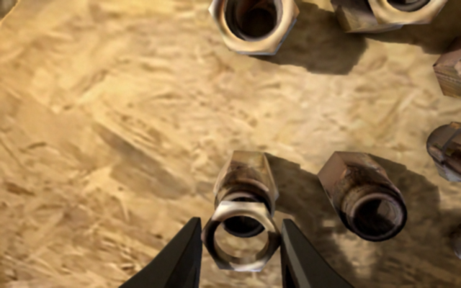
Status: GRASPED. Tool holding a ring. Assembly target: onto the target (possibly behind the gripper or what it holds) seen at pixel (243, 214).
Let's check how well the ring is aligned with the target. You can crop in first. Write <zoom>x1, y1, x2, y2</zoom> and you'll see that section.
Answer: <zoom>170, 168, 290, 288</zoom>
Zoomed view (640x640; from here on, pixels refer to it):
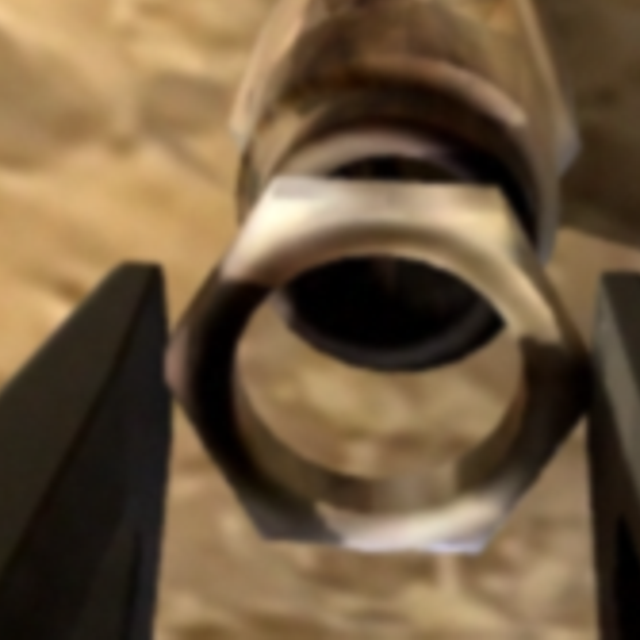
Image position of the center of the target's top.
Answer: (393, 246)
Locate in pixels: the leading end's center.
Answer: (379, 354)
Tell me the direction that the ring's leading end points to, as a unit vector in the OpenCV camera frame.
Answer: [0.05, -0.26, 0.97]
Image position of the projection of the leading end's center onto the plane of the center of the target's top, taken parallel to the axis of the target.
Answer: (387, 269)
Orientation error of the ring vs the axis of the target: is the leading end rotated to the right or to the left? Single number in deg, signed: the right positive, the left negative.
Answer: -2
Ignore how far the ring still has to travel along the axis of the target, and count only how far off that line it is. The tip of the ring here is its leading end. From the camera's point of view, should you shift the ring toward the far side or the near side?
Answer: The near side
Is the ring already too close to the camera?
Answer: No
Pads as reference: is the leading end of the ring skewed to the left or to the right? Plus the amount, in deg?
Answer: 0 deg
